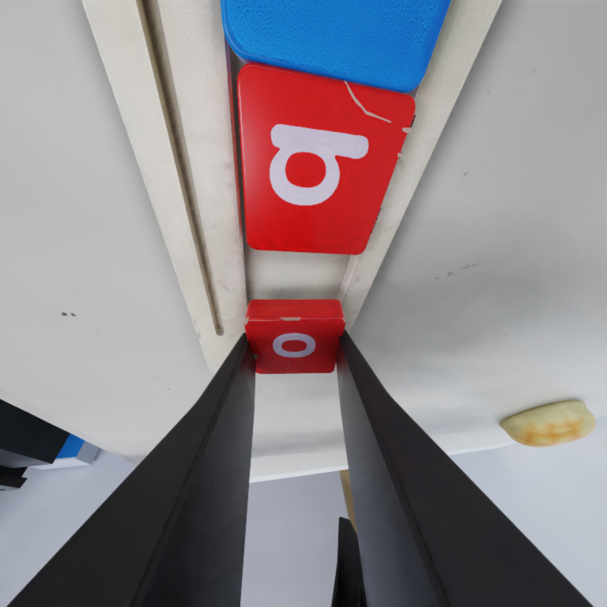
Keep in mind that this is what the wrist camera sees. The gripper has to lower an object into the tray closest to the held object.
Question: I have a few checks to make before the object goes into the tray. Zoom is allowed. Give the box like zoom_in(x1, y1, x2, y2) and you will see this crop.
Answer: zoom_in(180, 130, 420, 370)
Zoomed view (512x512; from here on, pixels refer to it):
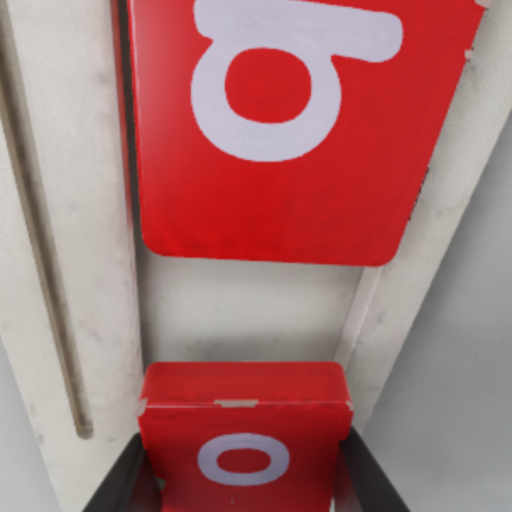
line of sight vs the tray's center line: 50°
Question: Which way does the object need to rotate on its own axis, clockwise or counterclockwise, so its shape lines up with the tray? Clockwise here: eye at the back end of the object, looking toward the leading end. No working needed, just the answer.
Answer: clockwise
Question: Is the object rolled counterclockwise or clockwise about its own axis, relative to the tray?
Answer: counterclockwise
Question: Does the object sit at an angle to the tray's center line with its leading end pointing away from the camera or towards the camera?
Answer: away
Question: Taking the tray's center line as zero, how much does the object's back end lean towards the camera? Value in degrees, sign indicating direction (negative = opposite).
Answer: +3
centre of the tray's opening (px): (239, 409)
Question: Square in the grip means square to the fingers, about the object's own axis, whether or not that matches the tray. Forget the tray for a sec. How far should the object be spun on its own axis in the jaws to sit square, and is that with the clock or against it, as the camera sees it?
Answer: 3 degrees against the clock
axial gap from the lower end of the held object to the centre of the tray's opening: 2.8 mm
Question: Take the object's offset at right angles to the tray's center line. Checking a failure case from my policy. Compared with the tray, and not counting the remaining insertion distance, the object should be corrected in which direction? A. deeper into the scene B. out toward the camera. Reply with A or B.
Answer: B
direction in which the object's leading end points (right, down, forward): [-0.04, -0.67, 0.74]
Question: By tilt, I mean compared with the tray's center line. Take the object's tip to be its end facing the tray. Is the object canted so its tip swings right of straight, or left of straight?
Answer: Right
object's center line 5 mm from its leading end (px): (245, 449)
